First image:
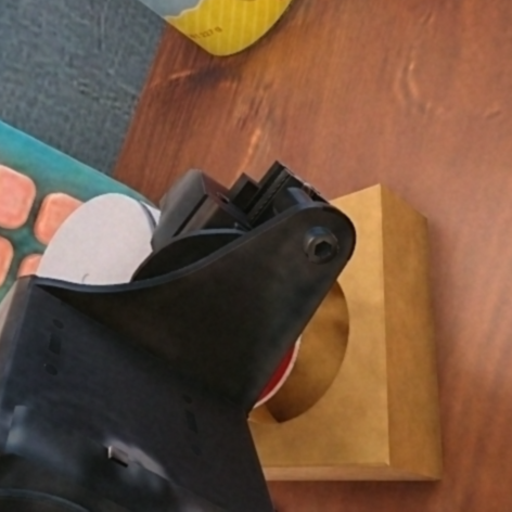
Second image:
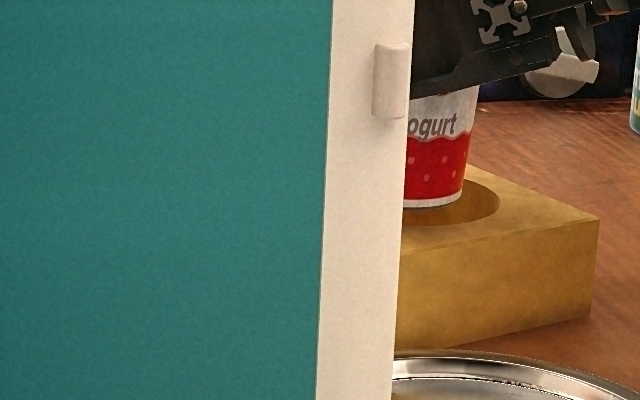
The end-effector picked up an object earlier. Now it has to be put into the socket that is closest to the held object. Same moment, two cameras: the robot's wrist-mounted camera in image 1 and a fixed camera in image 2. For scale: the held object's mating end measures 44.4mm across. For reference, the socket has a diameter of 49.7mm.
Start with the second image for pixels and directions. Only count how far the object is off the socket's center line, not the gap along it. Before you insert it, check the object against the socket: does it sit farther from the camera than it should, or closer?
Closer
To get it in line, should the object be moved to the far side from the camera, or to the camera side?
To the far side from the camera, 6 mm.
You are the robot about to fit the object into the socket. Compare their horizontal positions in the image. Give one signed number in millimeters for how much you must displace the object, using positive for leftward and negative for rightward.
-8 mm
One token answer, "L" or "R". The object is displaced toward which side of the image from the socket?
L
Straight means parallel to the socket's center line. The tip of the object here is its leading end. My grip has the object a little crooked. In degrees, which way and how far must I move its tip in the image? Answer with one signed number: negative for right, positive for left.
-5°
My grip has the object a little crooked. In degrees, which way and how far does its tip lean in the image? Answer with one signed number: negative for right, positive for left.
5°
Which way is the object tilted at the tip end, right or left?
Left
